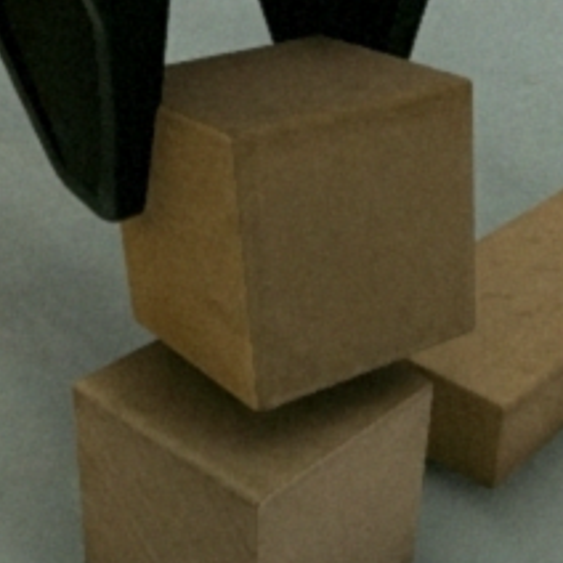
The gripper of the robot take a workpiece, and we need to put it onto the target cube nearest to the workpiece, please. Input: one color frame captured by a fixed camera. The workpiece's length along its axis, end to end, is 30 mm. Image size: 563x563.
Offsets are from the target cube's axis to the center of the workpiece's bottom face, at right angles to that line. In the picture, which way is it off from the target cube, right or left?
right

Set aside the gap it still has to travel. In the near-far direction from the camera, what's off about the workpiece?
It's too far from the camera.

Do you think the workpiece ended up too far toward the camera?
No

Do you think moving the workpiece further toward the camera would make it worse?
No

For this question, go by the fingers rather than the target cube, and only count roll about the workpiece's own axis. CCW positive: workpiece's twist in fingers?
-8°

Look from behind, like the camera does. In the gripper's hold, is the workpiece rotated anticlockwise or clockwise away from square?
It's rotated clockwise by 8 degrees.

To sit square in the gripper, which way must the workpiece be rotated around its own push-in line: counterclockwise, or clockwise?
It must be rotated counterclockwise, by 8 degrees.

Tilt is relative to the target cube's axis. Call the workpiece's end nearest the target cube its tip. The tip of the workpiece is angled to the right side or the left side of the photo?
It is angled to the right side.

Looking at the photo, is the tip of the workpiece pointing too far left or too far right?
It's pointing too far right.

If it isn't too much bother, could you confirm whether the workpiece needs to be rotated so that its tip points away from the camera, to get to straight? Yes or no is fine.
Yes

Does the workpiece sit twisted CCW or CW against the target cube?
It sits twisted 15° CW.

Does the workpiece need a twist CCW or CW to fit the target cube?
It needs a 15° twist CCW.
